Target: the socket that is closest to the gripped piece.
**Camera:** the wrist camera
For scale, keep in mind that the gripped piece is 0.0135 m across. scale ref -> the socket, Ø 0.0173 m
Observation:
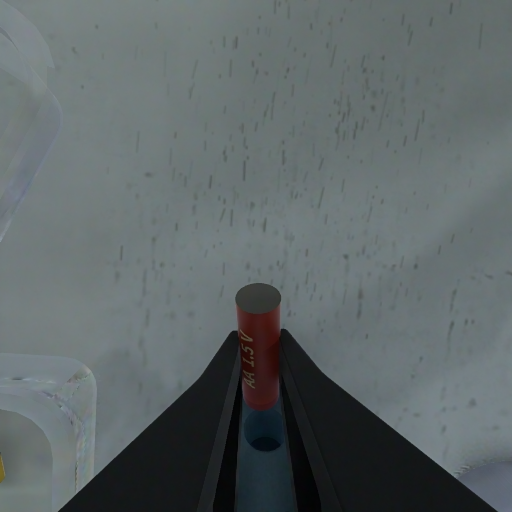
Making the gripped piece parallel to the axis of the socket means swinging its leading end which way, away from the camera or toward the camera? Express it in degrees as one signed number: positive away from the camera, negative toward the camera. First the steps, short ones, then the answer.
If it were straight, the gripped piece would be seen about 32° from end-on
It's seen about 32° from end-on
Its rear end leans 32 - 32 = 0°
=> 0

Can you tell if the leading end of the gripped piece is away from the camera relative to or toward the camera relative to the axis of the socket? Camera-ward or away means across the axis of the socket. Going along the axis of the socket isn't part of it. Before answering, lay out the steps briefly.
Leading end at x=260, y=395, socket at x=265, y=428
Gap along the axis ≈ 16.4 mm
Pushed straight in, it lands at x=261, y=418
Its miss has a component of 9.7 px away from the camera
Scale that way ≈ 2.46 px/mm
Offset = 9.7 / 2.46 = 3.9 mm
=> Away
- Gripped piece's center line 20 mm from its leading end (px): x=260, y=361
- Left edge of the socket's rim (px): x=243, y=428
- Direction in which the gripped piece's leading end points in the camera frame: [0.03, 0.83, 0.56]
